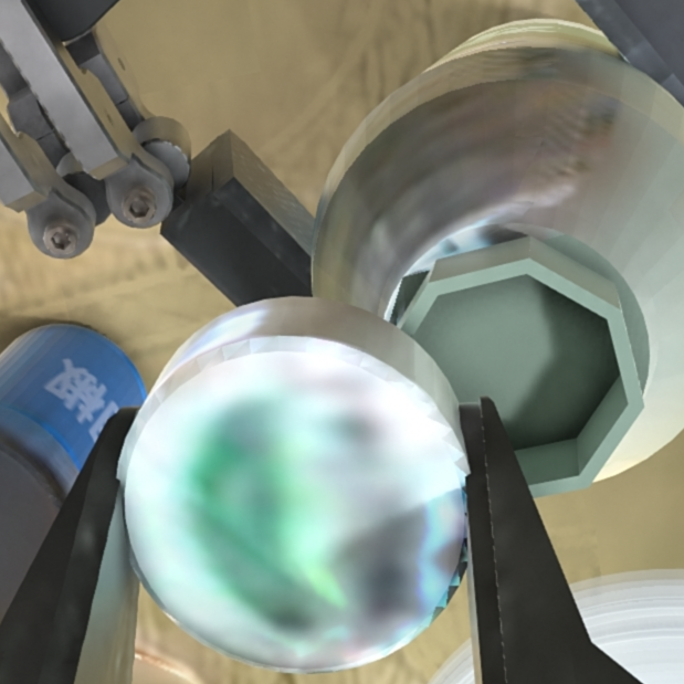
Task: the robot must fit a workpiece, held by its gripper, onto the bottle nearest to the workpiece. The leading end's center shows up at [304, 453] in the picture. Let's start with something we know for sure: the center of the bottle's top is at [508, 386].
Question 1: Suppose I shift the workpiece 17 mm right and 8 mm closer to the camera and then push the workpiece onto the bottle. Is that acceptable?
Not yet. Swing the workpiece's back end 5.7 deg left, pivoting on its leading end. Then make that move, and push it straight on.
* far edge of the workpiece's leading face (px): [267, 596]
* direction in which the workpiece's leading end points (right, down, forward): [0.13, -0.29, 0.95]
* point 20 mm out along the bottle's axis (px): [503, 458]
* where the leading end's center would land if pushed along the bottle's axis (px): [322, 414]
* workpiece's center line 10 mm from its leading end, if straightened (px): [285, 493]
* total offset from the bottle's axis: 19 mm
